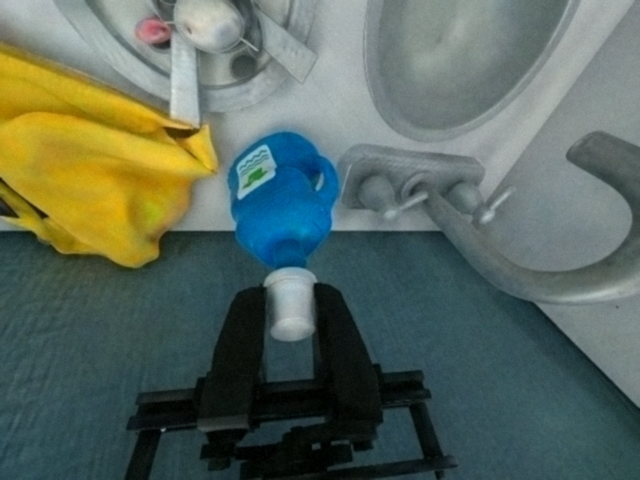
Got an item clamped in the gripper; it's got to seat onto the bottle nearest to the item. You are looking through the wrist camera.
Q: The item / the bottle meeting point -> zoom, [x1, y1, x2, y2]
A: [220, 230, 340, 350]
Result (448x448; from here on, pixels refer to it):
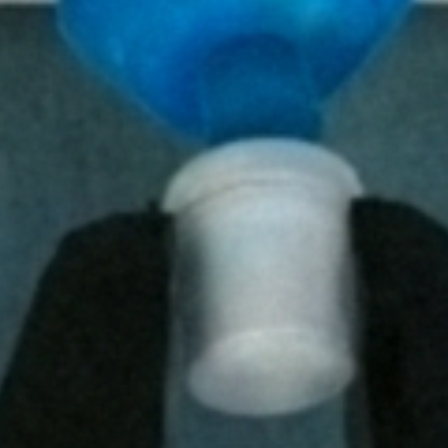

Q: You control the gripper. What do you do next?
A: Tilt the item's tail end 6° right, pivoting on its leading end. Shift the item 2 mm right and 2 mm towards the camera. Then slide it straight on.
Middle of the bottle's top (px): (266, 137)
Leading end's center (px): (264, 199)
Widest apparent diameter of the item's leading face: 197 px
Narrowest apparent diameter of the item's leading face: 119 px
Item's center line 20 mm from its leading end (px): (270, 344)
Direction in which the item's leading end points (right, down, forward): [-0.12, -0.68, 0.72]
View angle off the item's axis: 53°
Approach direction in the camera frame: [-0.23, -0.67, 0.71]
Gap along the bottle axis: 8 mm
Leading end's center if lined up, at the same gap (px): (275, 185)
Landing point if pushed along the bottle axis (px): (255, 151)
